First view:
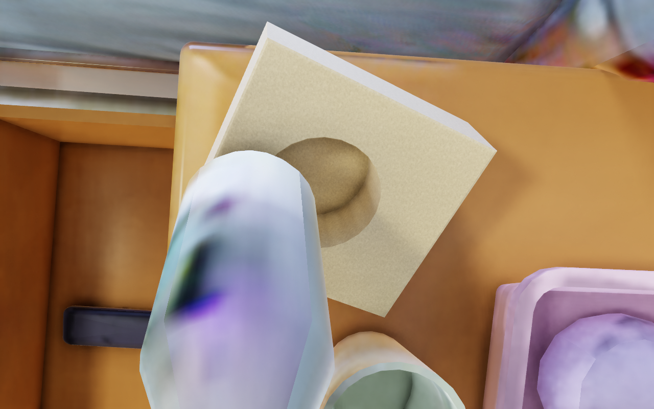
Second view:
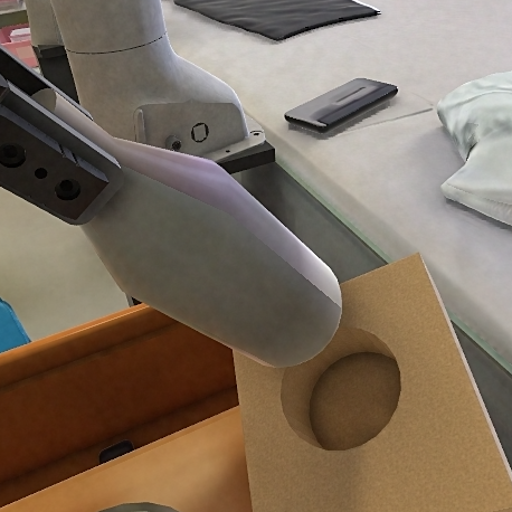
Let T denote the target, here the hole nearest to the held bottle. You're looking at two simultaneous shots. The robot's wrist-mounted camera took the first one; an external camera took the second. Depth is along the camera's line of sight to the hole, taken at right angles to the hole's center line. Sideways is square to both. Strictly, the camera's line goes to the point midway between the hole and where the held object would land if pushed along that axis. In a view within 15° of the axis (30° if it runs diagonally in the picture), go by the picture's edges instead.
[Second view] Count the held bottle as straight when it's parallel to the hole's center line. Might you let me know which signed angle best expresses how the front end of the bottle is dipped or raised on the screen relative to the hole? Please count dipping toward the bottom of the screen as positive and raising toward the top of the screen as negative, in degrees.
-5.1°

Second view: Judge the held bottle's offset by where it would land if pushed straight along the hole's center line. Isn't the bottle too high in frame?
Yes

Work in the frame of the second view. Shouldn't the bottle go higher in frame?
No

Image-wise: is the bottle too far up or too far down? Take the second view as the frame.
Too far up

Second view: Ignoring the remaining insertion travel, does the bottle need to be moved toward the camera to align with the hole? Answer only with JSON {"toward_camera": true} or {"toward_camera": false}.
{"toward_camera": true}
